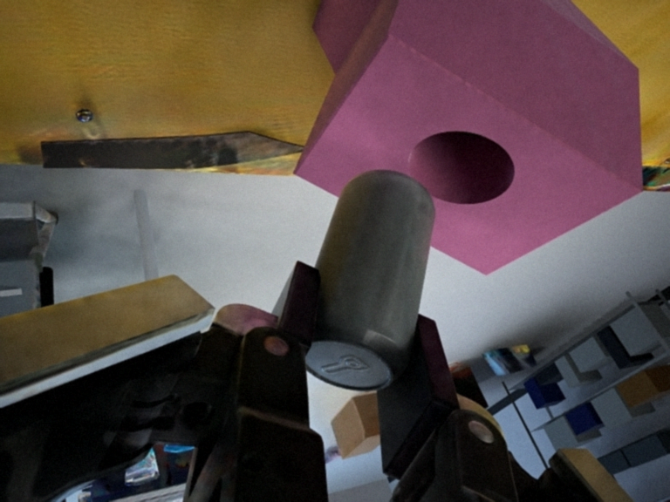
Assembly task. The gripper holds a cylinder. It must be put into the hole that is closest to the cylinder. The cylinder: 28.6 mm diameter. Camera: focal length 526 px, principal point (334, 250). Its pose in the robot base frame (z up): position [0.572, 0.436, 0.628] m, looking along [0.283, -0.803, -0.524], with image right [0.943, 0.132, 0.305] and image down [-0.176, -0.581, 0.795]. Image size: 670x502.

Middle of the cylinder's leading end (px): (387, 204)

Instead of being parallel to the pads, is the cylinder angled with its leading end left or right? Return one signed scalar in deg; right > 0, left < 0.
0
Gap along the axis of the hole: 20.8 mm
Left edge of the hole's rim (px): (408, 159)

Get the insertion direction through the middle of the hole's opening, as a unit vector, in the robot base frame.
[0.55, 0.10, -0.83]
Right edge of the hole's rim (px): (512, 182)

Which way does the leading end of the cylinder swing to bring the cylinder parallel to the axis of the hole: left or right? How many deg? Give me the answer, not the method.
2 deg right

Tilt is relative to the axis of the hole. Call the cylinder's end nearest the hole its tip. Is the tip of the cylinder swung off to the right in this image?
No.

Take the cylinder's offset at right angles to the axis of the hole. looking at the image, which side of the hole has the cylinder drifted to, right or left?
left

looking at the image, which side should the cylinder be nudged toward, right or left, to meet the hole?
right

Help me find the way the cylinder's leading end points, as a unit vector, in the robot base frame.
[0.54, -0.03, -0.84]

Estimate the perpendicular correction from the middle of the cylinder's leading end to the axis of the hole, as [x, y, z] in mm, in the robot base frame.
[15.5, 0.1, 10.2]
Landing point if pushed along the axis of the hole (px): (402, 154)
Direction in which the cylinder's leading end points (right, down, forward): [0.24, -0.75, 0.62]
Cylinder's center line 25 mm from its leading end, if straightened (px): (367, 275)
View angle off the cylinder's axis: 45 deg
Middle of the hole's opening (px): (459, 170)

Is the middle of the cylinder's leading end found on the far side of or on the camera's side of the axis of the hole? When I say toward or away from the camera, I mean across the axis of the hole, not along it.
Camera's side

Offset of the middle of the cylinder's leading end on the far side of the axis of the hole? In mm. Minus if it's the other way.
-1.7

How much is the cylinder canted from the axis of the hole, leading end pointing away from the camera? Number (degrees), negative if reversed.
7

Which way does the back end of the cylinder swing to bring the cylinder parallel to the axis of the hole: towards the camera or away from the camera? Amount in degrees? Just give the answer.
7 deg away
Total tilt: 7 deg
